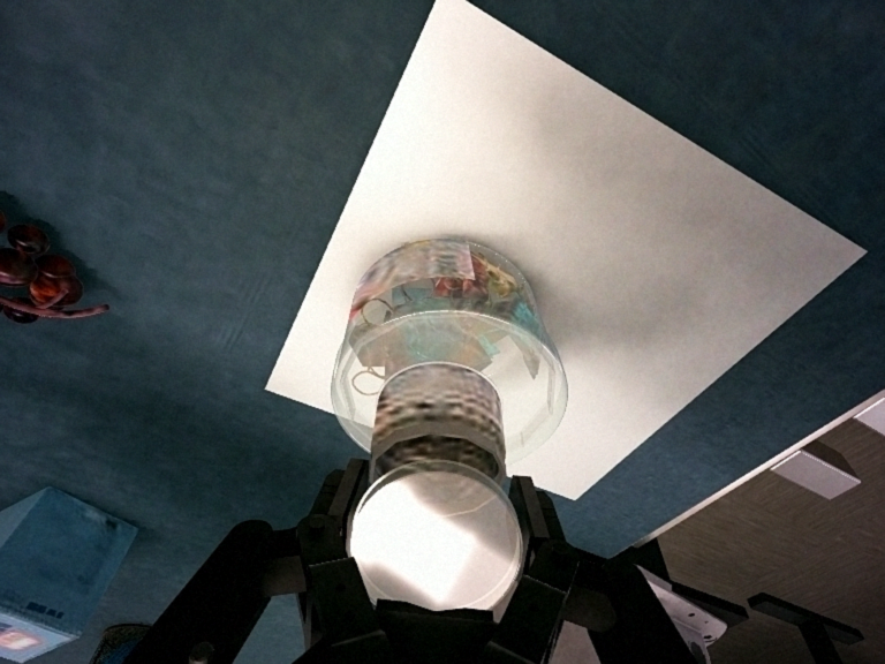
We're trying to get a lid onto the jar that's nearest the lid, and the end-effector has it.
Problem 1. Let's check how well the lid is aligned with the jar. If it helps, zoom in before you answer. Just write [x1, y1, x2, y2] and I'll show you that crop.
[290, 320, 600, 630]
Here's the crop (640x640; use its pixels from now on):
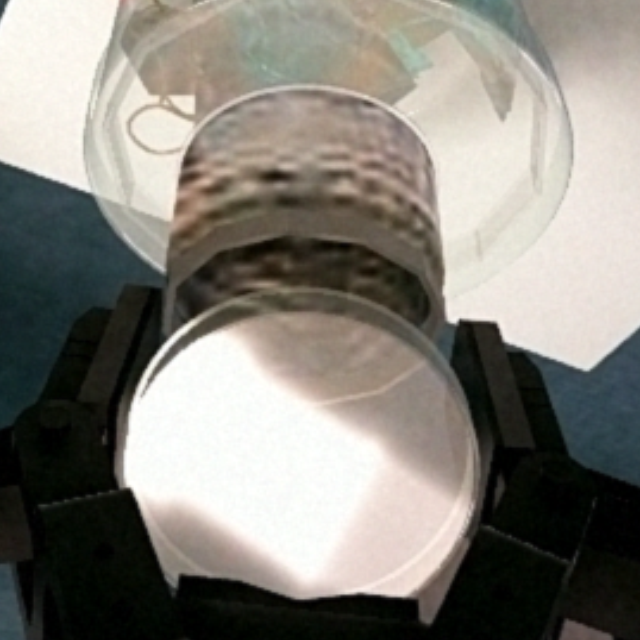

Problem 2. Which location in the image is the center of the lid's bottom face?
(299, 449)

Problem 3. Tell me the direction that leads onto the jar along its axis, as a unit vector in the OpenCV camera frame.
[0.02, -0.62, 0.79]

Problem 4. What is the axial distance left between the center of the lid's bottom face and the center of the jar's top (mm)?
23.1

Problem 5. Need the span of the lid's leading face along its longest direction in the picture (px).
348

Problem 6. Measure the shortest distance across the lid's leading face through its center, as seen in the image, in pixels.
314

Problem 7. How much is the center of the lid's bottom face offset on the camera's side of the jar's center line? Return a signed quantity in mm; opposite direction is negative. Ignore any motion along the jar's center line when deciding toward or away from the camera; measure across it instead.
-2.7

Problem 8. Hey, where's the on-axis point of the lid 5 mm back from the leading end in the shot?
(299, 466)

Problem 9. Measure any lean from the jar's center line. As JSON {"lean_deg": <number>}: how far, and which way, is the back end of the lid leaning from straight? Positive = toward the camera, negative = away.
{"lean_deg": 27}

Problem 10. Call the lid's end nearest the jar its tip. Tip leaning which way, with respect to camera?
Away from the camera.

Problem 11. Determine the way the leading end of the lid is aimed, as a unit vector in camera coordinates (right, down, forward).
[0.00, -0.19, 0.98]

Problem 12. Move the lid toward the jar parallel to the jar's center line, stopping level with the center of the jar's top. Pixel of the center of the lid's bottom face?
(303, 333)

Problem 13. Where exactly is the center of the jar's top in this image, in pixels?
(303, 324)

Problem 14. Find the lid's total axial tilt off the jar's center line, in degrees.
27

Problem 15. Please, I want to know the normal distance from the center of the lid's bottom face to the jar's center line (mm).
2.7
